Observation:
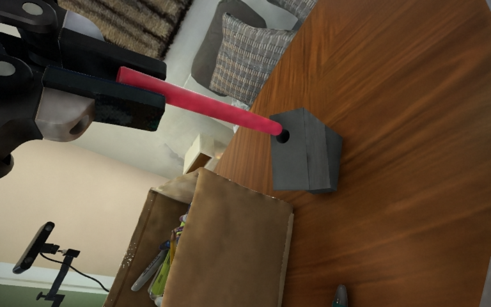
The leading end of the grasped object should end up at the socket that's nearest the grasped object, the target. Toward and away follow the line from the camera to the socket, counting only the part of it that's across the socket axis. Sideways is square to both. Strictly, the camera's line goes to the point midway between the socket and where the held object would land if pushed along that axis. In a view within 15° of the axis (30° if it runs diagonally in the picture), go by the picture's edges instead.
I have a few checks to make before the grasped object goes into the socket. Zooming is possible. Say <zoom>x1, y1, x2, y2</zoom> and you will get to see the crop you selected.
<zoom>210, 90, 310, 190</zoom>
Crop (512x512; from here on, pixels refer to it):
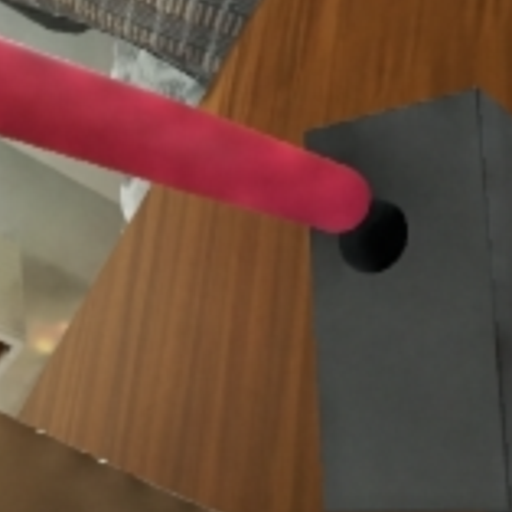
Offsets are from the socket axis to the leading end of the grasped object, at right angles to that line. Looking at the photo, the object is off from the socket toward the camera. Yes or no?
No
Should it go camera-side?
Yes.
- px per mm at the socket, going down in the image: 7.4
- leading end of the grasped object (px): [352, 204]
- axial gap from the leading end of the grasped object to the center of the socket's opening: 3.2 mm
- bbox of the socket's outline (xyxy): [338, 198, 408, 274]
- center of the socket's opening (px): [372, 235]
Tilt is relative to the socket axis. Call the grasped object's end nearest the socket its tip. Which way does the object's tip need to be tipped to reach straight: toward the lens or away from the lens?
Away from the lens, by 12.5°.
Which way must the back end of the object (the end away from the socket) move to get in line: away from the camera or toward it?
Toward it
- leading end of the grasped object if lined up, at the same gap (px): [362, 231]
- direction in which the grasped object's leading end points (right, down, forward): [0.74, 0.14, 0.66]
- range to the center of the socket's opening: 14.8 cm
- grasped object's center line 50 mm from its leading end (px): [51, 103]
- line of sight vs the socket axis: 27.6°
